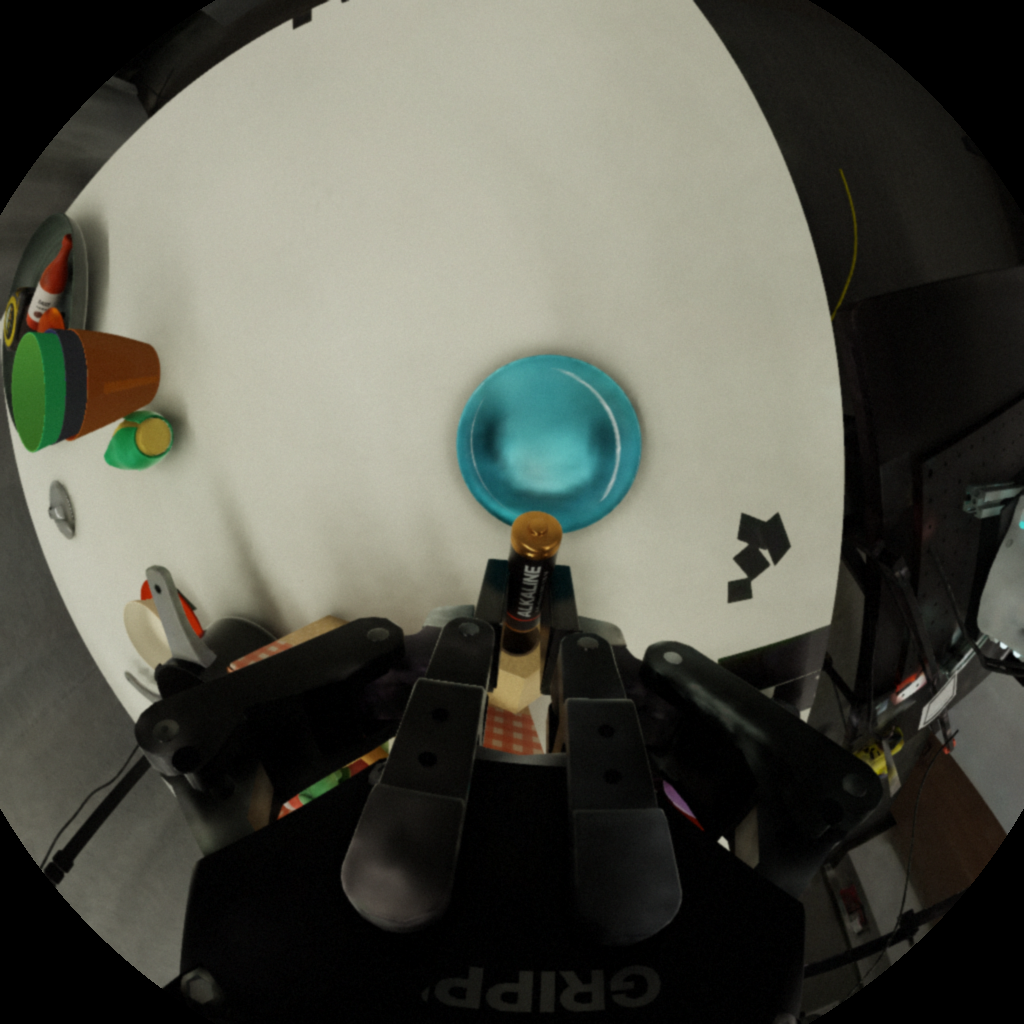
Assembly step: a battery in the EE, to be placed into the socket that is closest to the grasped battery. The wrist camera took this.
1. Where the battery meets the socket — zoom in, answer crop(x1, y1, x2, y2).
crop(390, 500, 600, 710)
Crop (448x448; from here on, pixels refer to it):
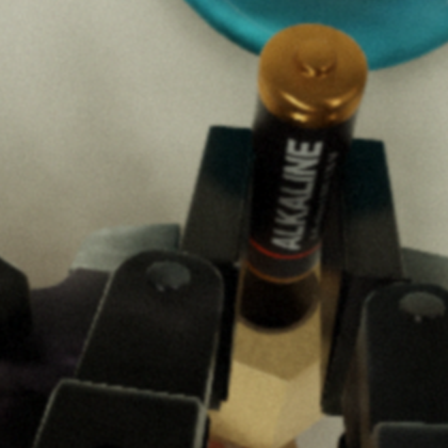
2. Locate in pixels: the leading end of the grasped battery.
(281, 248)
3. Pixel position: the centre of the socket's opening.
(272, 290)
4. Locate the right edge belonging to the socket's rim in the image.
(314, 297)
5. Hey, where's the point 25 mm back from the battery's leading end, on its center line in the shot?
(295, 166)
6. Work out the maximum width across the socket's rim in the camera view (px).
84
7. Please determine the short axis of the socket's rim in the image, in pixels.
74
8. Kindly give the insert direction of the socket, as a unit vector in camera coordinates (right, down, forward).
[-0.06, 0.69, 0.72]
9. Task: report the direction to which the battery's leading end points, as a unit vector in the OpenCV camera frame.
[-0.07, 0.69, 0.72]
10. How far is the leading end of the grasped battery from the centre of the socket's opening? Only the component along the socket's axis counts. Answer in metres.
0.0301 m
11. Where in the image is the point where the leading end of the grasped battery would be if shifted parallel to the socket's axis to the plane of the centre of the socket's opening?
(268, 321)
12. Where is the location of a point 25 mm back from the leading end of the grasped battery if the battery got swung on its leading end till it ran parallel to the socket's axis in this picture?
(294, 165)
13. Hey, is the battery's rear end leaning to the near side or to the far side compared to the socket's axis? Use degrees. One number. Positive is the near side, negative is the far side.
0
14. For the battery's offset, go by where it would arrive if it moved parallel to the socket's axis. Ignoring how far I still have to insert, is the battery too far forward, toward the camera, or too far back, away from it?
It's too far forward.
